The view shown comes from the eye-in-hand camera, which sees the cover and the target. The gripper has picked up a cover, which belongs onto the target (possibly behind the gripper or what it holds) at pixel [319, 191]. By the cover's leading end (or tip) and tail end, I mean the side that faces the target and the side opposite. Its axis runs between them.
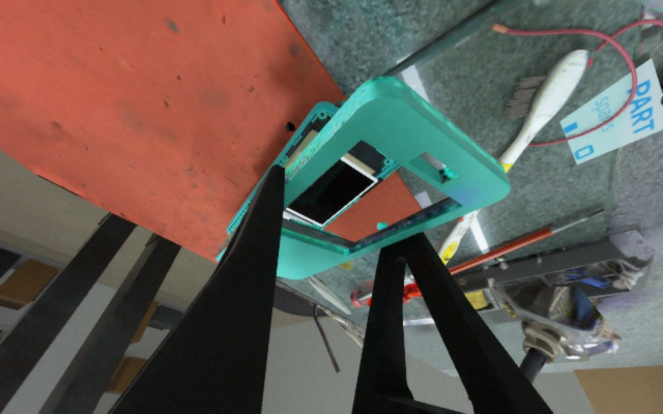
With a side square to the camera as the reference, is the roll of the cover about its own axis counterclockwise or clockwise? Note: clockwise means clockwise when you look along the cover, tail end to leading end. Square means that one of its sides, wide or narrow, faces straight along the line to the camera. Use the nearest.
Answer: clockwise
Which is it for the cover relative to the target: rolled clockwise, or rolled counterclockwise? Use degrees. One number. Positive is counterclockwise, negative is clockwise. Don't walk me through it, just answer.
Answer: 2
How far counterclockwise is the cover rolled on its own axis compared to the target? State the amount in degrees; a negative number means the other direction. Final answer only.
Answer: 2
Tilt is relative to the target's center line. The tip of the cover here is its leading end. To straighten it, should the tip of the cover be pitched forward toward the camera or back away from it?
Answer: The tip should be pitched back away from the camera.
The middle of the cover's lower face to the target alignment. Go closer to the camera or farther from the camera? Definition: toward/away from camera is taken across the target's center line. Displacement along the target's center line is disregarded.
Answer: farther
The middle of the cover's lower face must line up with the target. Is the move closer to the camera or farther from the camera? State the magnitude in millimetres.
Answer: 19.3 mm farther
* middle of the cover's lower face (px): (313, 220)
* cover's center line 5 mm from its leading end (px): (312, 231)
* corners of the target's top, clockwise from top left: (317, 140), (378, 181), (321, 227), (267, 201)
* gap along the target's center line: 36.9 mm
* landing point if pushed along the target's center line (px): (320, 165)
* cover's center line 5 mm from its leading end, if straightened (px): (312, 230)
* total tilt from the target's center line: 11 degrees
